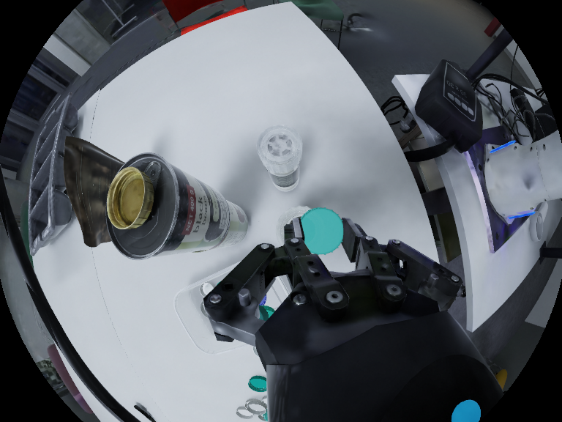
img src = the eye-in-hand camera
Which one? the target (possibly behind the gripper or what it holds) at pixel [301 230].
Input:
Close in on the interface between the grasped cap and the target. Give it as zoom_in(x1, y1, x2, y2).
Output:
zoom_in(230, 150, 380, 300)
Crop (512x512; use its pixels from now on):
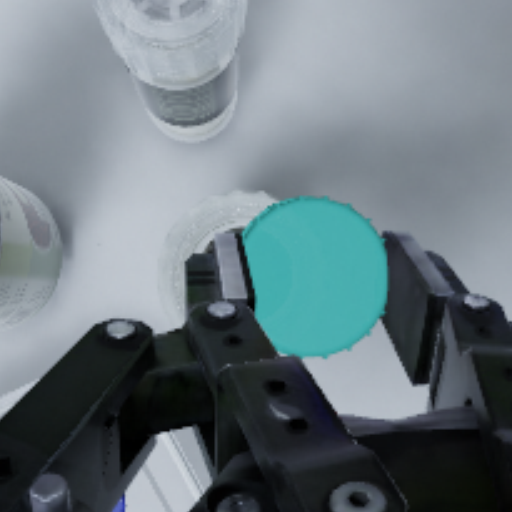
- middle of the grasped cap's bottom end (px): (307, 277)
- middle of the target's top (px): (243, 276)
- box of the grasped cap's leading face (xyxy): [229, 197, 382, 356]
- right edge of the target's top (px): (330, 275)
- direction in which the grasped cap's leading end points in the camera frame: [0.02, 0.09, 1.00]
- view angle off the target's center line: 1.6°
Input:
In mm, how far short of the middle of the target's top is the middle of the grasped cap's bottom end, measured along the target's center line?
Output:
Can't tell exactly when looking along the axis: probably 6 to 25 mm. A side view would help.
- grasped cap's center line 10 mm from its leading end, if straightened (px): (311, 276)
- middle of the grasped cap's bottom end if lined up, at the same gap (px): (244, 275)
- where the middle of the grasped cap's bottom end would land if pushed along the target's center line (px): (302, 277)
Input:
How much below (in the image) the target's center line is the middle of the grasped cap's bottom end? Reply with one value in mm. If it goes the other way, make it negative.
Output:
+1
